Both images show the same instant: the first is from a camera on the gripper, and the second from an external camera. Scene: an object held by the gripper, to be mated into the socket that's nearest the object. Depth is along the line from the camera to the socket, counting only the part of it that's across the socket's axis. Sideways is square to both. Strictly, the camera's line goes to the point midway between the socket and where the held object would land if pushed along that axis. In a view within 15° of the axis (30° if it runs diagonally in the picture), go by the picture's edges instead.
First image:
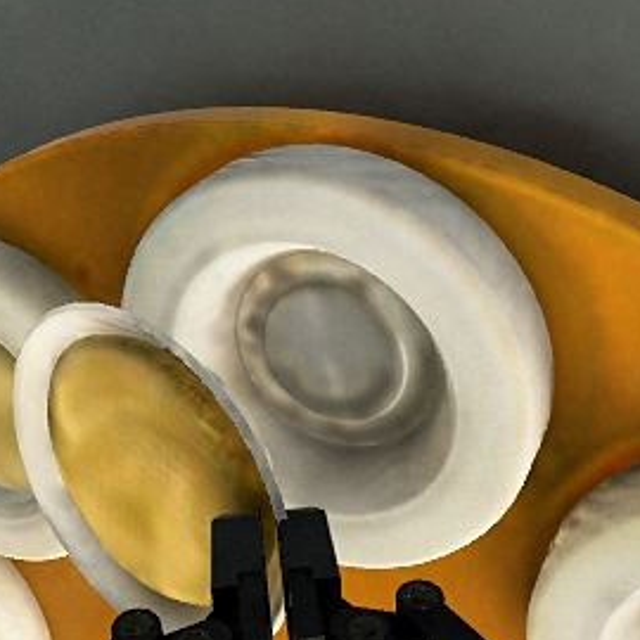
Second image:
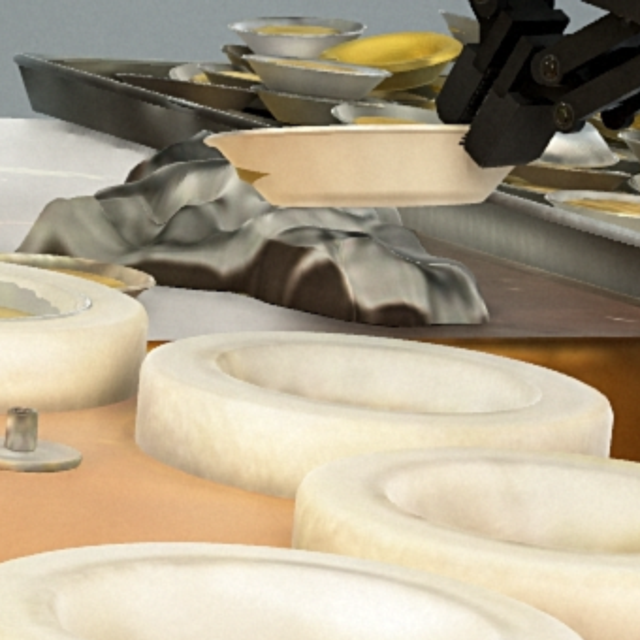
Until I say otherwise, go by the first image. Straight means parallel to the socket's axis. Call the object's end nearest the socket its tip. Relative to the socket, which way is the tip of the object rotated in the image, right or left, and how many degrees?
Right, 10 degrees
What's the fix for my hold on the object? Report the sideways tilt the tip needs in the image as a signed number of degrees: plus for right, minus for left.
-10°
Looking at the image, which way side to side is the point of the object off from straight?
Right
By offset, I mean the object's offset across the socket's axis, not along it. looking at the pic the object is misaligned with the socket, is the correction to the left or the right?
to the right
